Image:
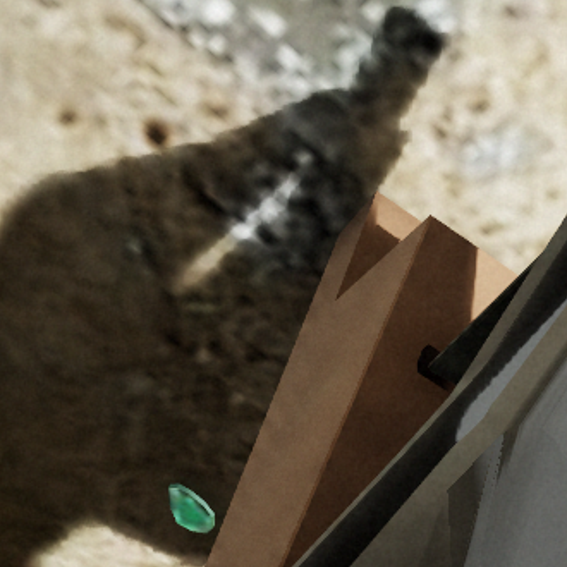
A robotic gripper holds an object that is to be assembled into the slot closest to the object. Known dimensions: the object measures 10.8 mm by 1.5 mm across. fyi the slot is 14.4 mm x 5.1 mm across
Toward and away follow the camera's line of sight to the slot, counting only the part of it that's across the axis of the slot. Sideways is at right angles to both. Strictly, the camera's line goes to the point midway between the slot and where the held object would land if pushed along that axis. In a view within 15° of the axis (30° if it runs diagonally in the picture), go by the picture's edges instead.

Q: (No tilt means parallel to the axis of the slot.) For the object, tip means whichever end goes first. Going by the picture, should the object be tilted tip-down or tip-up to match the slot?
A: tip-up

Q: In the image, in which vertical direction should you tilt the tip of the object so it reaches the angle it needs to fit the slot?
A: Up

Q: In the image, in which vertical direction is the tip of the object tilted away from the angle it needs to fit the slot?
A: Down

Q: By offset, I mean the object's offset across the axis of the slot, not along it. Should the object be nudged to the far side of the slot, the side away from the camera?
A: Yes

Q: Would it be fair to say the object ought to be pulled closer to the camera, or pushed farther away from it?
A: pushed
